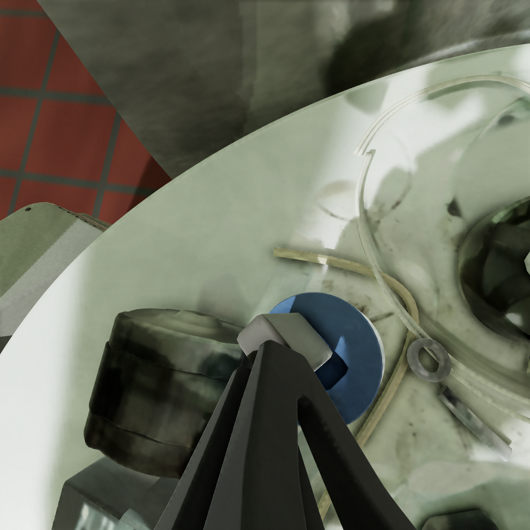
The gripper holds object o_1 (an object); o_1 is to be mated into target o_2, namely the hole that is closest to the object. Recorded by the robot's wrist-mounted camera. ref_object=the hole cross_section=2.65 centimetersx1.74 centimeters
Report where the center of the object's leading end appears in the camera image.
(305,341)

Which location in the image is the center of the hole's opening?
(311,357)

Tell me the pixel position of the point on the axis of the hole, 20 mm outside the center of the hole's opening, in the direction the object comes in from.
(296,360)

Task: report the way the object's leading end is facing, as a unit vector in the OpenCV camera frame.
[0.43, 0.14, 0.89]

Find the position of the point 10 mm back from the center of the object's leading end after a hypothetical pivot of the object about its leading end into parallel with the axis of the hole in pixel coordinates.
(297,341)

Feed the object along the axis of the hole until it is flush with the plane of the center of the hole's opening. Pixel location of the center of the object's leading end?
(306,341)

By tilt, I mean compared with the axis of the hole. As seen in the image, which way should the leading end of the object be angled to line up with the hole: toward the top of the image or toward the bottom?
bottom

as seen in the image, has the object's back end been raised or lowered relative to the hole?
it's been lowered.

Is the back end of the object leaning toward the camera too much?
No

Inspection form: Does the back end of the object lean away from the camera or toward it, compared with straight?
The back end leans 2.4° away from the camera.

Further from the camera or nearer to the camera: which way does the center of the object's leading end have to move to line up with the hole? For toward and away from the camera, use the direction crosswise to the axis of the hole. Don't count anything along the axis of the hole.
Nearer

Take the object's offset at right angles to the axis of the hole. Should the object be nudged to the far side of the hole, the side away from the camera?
No

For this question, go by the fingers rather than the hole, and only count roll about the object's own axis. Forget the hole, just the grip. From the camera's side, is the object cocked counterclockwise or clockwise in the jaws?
counterclockwise

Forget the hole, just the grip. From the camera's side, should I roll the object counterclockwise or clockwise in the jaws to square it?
clockwise

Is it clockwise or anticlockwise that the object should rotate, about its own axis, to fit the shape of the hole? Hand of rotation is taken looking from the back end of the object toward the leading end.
Anticlockwise

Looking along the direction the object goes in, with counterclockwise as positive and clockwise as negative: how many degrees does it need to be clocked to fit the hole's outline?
3.4°
